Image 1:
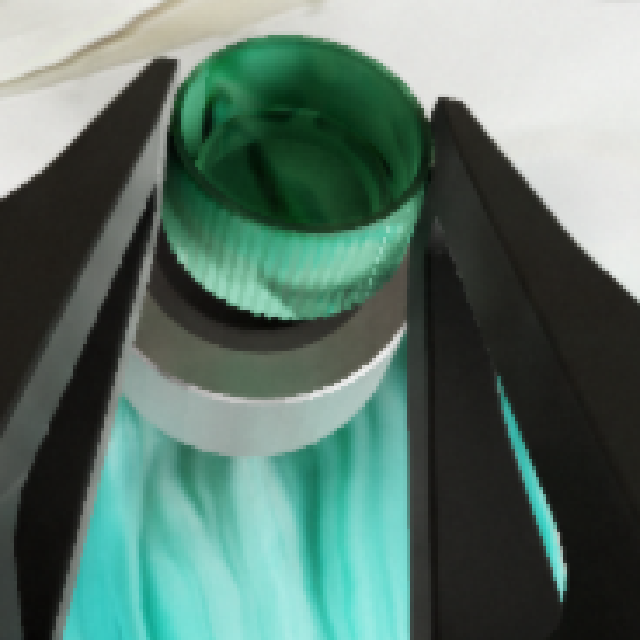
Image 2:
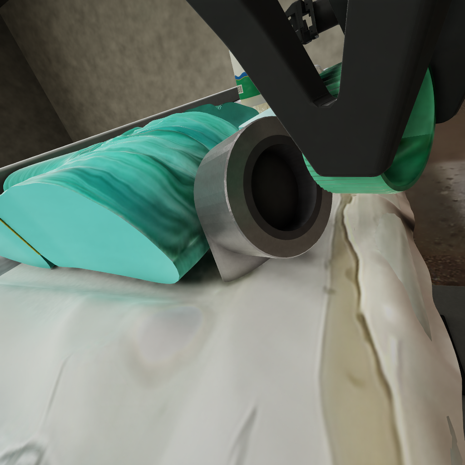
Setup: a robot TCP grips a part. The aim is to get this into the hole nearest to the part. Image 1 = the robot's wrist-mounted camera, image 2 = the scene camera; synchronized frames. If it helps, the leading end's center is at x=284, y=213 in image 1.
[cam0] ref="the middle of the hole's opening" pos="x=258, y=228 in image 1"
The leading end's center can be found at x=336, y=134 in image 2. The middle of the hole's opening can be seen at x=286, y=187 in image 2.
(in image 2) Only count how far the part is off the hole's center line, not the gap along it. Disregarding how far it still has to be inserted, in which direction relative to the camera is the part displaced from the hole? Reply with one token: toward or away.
toward

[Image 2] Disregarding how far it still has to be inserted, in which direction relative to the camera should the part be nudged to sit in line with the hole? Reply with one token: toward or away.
away

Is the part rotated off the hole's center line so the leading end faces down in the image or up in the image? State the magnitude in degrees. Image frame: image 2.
Up, 9°

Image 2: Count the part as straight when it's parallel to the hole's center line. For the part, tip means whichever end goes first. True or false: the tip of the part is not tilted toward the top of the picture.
False
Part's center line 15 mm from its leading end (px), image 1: x=300, y=135
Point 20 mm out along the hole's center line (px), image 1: x=269, y=163
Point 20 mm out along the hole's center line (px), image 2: x=331, y=177
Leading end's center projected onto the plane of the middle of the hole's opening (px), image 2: x=269, y=160
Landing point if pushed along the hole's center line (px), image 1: x=266, y=303

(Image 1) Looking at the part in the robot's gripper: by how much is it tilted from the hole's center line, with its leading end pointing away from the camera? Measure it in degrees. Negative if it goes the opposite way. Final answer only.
-9

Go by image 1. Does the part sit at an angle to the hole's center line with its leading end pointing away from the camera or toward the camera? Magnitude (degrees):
Toward, 9°
